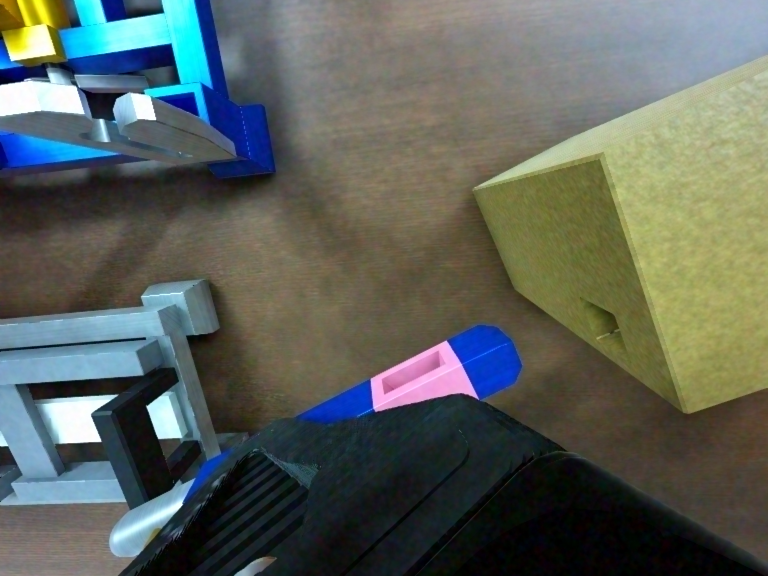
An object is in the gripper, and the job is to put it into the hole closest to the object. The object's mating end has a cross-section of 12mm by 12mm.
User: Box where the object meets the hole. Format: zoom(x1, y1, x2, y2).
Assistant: zoom(320, 110, 680, 470)
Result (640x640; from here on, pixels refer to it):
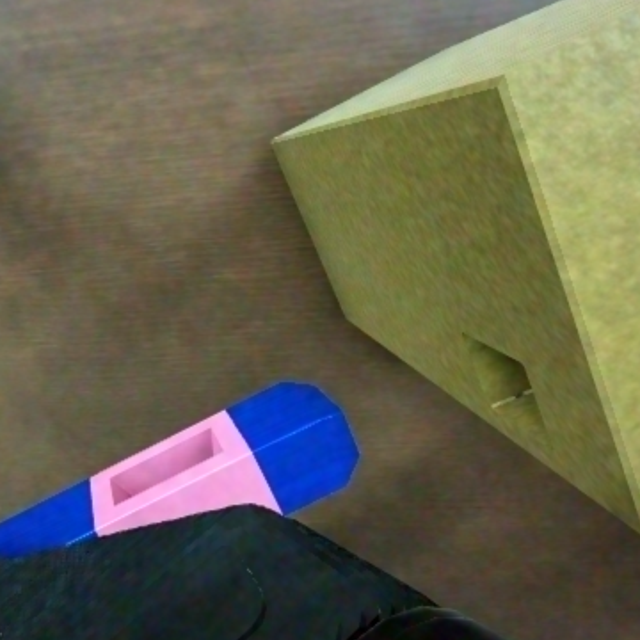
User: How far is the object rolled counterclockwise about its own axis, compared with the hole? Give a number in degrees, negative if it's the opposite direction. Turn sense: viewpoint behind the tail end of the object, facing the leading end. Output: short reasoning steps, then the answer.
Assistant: Across its leading end, its midline runs from (326, 392) to (348, 444)
Matched to the hole, that would run from (325, 390) to (350, 445)
So it's rolled about 7° clockwise
Answer: -7
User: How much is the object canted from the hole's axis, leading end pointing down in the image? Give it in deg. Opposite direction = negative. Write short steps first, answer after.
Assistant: Leading end at (337, 418)
30 mm back along its center line: (150, 511)
If it were straight, that would be at (149, 496)
The difference has a component of 14.7 px down in the image
At about 7.11 px/mm, that's 14.7 / 7.11 = 2.1 mm
Its tail end leans asin(2.1 / 30) = 4° that way, so its leading end points up in the image
Answer: -4
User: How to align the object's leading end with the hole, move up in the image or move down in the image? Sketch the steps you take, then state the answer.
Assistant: Leading end at (337, 418), hole at (504, 387)
Gap along the axis ≈ 22.6 mm
Pushed straight in, it lands at (497, 352)
Its miss has a component of 35.8 px up in the image
Scale that way ≈ 7.88 px/mm
Offset = 35.8 / 7.88 = 4.5 mm
Answer: down
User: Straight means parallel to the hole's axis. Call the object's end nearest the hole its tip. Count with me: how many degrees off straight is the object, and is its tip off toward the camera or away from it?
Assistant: 6 degrees, away from the camera.
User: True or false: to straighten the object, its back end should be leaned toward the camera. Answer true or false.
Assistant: false
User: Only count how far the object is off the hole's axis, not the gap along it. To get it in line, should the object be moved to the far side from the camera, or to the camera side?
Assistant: To the far side from the camera, 4.9 mm.
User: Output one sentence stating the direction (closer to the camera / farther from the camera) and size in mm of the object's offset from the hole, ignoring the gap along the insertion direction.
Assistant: The object is 4.9 mm closer to the camera.
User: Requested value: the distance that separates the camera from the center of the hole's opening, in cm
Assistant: 9.3 cm
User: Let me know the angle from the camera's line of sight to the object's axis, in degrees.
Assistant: 78°
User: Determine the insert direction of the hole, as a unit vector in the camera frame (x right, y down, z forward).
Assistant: [0.89, -0.43, -0.17]
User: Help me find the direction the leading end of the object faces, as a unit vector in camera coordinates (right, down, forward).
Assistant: [0.89, -0.46, -0.05]
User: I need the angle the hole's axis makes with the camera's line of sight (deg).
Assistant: 70°
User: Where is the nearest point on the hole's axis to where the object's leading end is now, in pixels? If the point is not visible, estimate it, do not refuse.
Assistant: (350, 449)
